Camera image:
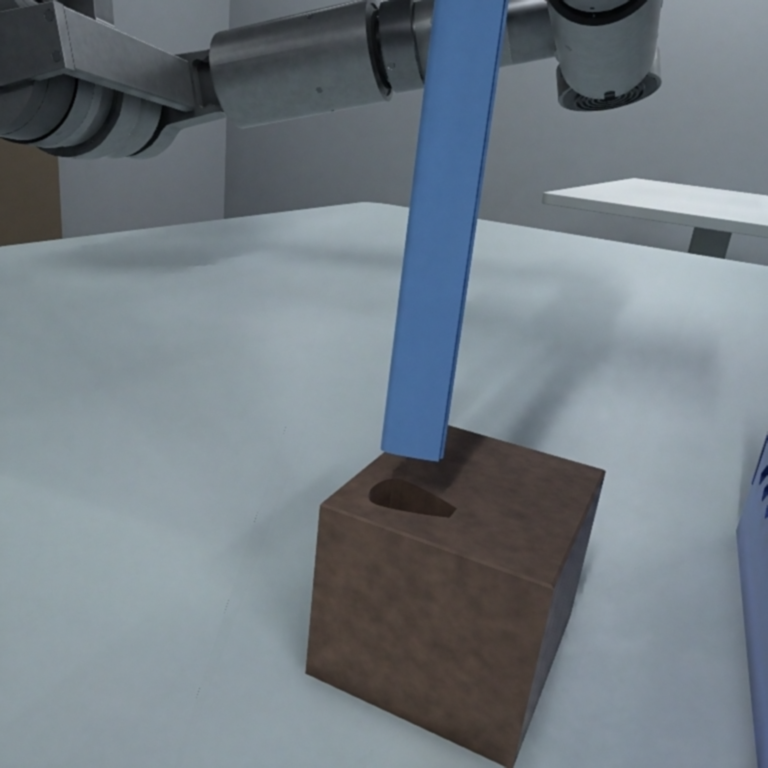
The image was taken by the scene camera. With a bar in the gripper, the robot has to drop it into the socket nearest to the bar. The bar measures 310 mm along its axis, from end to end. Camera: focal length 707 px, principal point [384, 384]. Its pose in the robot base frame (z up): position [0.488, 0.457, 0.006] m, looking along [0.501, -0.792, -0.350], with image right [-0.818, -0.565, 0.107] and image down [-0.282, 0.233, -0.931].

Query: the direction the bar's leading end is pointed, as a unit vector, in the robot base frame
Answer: [-0.06, 0.11, -0.99]
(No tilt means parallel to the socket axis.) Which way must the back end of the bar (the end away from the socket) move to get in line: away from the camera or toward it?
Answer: Toward it
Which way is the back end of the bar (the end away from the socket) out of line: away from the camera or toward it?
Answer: Away from the camera
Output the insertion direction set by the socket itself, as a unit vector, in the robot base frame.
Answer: [0.00, 0.00, -1.00]
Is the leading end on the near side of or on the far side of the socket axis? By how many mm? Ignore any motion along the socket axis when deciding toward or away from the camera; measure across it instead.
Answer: far side, 1.6 mm
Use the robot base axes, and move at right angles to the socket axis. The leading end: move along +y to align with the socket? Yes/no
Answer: yes
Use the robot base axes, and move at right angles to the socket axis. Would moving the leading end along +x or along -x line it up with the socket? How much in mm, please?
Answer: -x, 2.1 mm
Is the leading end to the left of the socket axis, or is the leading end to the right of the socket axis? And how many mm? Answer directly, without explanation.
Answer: left, 1.5 mm
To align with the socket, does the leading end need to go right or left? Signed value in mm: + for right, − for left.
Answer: 1.5
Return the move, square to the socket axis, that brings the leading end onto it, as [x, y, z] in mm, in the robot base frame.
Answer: [-2.1, 0.6, 0.0]
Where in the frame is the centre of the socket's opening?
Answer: [412, 499]
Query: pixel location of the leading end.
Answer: [411, 452]
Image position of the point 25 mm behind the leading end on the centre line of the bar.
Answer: [427, 330]
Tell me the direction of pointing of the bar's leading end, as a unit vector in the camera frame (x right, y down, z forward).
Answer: [-0.12, 0.97, 0.23]
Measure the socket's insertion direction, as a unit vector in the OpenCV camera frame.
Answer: [-0.11, 0.93, 0.35]
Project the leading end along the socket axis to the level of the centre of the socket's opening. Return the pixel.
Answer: [405, 494]
